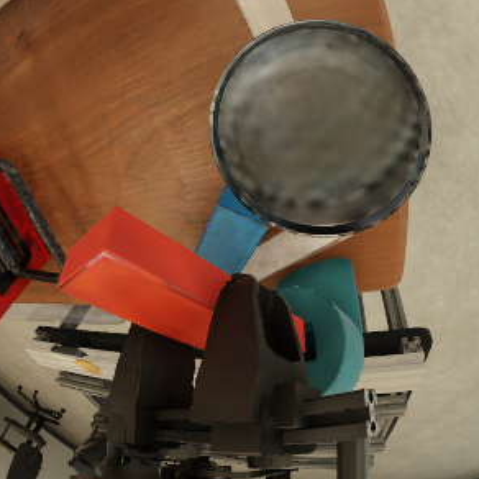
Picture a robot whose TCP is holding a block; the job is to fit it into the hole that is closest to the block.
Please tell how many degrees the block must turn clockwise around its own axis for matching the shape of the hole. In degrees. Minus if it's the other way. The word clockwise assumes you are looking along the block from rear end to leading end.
1
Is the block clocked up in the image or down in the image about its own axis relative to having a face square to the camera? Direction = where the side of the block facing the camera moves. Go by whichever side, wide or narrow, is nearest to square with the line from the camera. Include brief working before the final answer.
Across its leading end, its midline runs from (275, 328) to (276, 360)
Square to the camera, that would run from (282, 328) to (268, 359)
So it's rolled about 33° up in the image
Final answer: up
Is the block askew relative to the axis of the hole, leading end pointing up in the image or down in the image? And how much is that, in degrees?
1° down
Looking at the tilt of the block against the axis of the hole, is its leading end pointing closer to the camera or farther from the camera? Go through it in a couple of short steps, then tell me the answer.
If it were straight, the block would be seen about 30° from end-on
It's seen about 36° from end-on
Its rear end leans 36 - 30 = 6° farther from the camera, so its leading end points closer to the camera
Final answer: closer
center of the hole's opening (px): (282, 347)
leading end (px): (275, 344)
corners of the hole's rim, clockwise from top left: (252, 336), (312, 321), (316, 359), (253, 371)
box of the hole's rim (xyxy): [252, 321, 316, 371]
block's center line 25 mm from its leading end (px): (238, 327)
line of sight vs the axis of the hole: 29°
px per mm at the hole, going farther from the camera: 2.0
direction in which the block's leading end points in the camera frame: [0.74, 0.45, 0.50]
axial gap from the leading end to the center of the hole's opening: 6.8 mm
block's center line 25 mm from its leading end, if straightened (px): (243, 331)
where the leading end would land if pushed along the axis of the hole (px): (282, 347)
